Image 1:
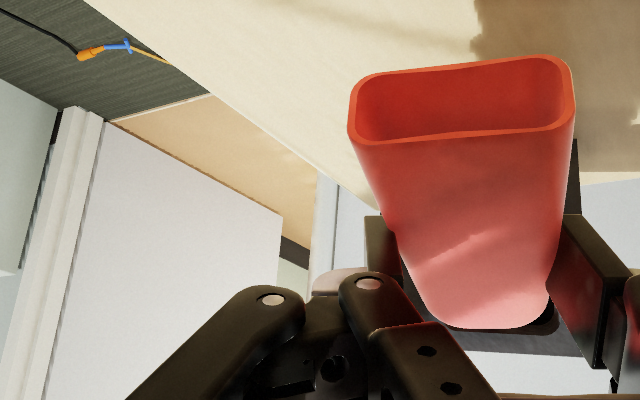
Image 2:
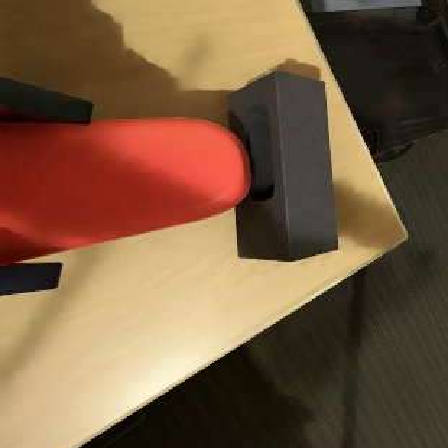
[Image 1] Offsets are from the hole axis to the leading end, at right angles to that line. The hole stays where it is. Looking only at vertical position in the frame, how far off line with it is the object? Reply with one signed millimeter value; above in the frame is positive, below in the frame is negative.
-0.8 mm
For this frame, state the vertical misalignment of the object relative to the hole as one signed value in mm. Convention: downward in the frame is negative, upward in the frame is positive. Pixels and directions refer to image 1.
-0.8 mm
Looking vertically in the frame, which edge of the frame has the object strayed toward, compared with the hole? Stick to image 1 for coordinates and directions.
The bottom edge
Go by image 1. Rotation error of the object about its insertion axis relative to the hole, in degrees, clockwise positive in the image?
-3
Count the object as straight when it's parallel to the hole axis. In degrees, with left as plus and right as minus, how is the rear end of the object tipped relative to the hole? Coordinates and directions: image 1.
+6°
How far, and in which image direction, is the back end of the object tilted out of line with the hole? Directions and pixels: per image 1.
6° to the left
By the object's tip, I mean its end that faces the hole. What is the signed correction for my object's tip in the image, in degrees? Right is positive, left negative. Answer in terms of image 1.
-6°
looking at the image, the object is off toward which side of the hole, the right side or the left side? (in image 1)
the left side
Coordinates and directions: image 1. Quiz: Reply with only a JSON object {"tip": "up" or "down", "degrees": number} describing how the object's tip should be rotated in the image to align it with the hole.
{"tip": "up", "degrees": 33}
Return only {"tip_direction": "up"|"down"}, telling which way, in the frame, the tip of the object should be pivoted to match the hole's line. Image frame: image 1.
{"tip_direction": "up"}
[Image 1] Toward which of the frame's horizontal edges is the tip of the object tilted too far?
Toward the bottom edge
